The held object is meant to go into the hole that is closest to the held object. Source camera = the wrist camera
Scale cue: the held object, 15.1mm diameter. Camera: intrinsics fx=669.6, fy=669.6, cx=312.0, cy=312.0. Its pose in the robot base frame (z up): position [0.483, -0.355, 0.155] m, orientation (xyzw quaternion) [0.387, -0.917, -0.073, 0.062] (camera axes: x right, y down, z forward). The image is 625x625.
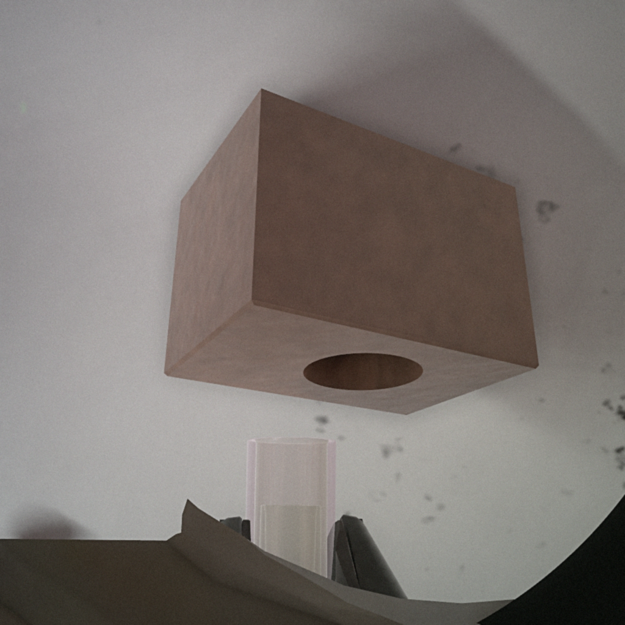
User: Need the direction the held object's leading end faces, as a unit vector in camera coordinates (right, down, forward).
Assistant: [0.01, -0.97, 0.26]

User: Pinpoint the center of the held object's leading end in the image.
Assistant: (291, 440)

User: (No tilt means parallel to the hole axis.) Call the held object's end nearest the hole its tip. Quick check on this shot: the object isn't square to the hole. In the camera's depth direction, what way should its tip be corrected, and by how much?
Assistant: Away from the camera, 8°

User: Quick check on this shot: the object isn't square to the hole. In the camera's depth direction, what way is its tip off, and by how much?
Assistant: Toward the camera, 8°

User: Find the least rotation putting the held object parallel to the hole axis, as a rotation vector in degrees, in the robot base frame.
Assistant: [6, 6, 0]

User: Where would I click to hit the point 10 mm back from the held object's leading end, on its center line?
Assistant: (290, 501)

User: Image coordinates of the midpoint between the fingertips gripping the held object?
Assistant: (290, 547)

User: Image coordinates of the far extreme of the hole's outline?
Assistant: (360, 390)

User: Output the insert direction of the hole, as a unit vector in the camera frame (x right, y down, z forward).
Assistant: [0.01, -0.92, 0.39]

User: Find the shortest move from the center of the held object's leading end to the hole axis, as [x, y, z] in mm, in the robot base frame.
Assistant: [-7.6, -9.4, 2.5]

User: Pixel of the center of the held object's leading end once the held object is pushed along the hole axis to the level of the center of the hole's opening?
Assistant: (293, 376)

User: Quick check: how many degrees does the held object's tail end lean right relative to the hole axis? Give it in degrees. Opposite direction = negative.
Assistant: 0

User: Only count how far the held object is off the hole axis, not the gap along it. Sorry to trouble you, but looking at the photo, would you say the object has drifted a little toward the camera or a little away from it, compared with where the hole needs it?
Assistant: away

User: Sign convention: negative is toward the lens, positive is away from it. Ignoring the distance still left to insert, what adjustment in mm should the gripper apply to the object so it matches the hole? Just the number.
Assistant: -1.8

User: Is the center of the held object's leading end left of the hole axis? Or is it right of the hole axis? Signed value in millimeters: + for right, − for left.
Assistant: -12.2

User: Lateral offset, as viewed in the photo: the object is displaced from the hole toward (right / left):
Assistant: Left

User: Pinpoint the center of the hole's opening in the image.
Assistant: (362, 373)
